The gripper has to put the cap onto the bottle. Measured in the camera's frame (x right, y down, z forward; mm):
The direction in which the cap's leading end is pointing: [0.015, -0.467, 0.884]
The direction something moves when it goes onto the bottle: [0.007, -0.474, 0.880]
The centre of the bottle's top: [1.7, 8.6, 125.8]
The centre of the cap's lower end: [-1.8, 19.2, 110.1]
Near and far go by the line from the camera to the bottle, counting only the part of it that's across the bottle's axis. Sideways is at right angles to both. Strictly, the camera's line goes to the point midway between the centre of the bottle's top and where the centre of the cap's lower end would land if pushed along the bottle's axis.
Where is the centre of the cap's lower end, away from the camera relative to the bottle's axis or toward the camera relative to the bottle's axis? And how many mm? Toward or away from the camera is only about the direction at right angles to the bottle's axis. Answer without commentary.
away, 1.9 mm
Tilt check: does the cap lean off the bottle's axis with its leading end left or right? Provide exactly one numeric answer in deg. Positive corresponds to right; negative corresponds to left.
0
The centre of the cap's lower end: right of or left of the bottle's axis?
left
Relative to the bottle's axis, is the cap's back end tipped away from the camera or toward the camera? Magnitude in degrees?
0°
